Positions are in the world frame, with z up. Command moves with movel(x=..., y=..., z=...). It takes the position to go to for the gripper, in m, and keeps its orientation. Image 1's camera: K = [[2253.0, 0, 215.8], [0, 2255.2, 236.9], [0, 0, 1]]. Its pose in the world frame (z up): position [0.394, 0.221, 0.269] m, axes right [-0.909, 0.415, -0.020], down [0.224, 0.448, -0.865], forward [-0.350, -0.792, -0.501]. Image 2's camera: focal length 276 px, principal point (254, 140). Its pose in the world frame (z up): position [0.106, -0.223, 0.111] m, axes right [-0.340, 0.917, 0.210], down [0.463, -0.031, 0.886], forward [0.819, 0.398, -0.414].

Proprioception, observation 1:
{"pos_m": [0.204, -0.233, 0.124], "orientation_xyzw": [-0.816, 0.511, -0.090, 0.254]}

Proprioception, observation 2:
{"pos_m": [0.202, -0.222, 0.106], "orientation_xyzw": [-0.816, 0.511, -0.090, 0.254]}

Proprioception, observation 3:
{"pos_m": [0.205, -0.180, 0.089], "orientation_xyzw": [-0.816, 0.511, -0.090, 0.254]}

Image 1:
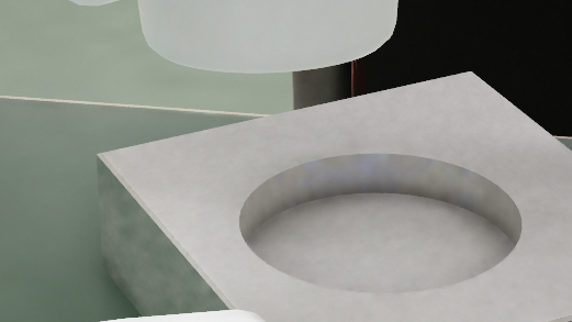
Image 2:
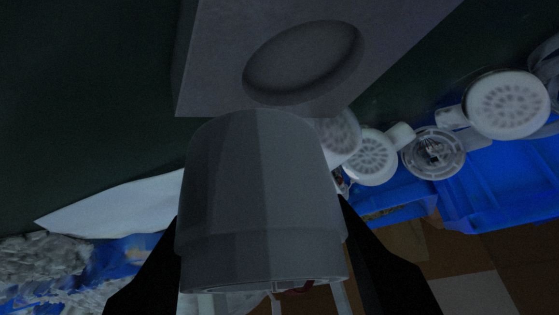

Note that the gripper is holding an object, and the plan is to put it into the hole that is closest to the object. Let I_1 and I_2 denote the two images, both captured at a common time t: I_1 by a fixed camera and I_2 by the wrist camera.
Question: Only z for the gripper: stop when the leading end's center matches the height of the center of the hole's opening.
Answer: movel(x=0.205, y=-0.180, z=0.057)
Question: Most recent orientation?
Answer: [-0.816, 0.511, -0.090, 0.254]
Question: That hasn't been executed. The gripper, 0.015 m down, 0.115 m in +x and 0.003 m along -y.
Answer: movel(x=0.320, y=-0.183, z=0.074)
